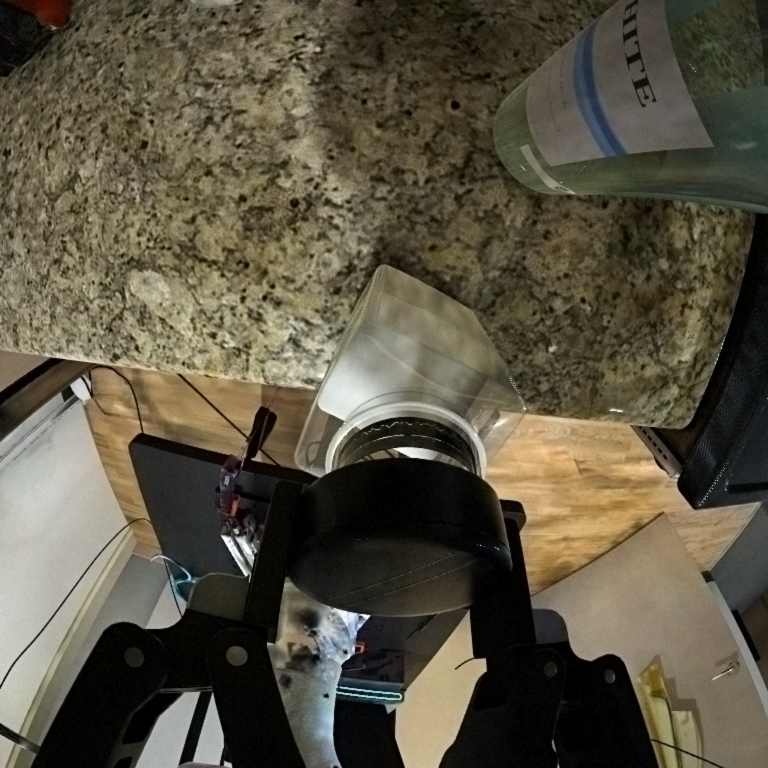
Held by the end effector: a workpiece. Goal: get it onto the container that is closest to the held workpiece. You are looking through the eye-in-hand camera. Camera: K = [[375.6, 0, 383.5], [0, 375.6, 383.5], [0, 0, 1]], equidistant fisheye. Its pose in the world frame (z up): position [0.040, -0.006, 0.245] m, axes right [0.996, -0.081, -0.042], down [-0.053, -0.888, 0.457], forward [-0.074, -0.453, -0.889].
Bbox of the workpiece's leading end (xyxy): [297, 456, 499, 562]
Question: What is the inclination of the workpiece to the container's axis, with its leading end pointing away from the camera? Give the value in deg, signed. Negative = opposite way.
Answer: -10.7
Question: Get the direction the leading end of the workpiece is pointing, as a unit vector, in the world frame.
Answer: [-0.01, 0.19, -0.98]
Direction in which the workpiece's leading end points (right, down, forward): [0.02, -0.61, 0.79]
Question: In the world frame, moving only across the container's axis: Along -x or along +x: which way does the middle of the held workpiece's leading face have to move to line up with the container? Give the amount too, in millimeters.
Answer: +x, 1.7 mm
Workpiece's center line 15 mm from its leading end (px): (399, 571)
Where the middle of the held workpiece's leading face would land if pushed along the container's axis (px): (399, 488)
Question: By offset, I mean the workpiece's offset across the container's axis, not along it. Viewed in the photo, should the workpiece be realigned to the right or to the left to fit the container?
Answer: Right
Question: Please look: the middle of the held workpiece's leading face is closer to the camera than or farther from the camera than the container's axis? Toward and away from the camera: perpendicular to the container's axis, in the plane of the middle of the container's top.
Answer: Closer
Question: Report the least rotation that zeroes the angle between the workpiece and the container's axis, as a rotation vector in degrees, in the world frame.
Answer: [-11, 0, 0]
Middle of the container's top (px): (406, 505)
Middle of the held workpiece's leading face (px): (399, 521)
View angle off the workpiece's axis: 58.9°
